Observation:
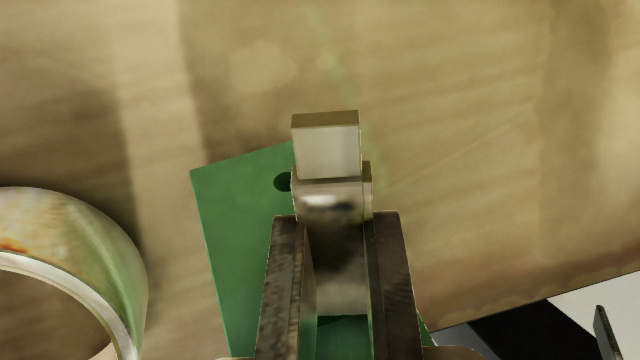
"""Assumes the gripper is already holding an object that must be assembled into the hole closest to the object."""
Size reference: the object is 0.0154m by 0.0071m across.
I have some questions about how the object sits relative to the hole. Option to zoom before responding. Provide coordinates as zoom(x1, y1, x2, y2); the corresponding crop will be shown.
zoom(230, 130, 460, 360)
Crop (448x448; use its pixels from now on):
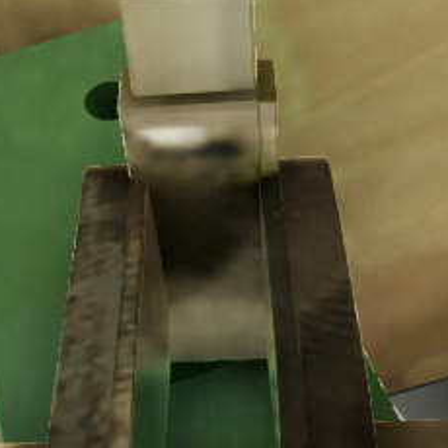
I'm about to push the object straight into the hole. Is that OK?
Not yet. Tilt the object's rear end 7° to the near side, pivoting on its leading end. Roll it 19° counterclockwise, as seen from its rear end. Move the object 1.8 mm left and 0.6 mm to the far side. Then push it straight in.
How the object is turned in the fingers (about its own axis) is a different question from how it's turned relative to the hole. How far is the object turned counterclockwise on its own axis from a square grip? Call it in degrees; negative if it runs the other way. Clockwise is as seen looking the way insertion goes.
-1
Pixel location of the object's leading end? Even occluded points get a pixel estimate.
[221, 341]
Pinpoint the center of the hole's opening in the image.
[207, 340]
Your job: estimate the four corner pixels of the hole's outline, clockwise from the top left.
[136, 334], [255, 292], [280, 346], [156, 391]
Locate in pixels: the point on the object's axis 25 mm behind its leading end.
[208, 210]
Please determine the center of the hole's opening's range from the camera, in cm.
12.7 cm
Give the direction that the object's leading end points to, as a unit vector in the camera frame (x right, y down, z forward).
[0.09, 0.75, 0.66]
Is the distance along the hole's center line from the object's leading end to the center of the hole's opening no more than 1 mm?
Yes
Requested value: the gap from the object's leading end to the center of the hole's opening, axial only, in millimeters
0.5 mm
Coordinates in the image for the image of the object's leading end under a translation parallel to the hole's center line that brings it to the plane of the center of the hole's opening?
[221, 342]
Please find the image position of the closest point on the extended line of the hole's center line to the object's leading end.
[207, 338]
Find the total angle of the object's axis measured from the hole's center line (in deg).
7°
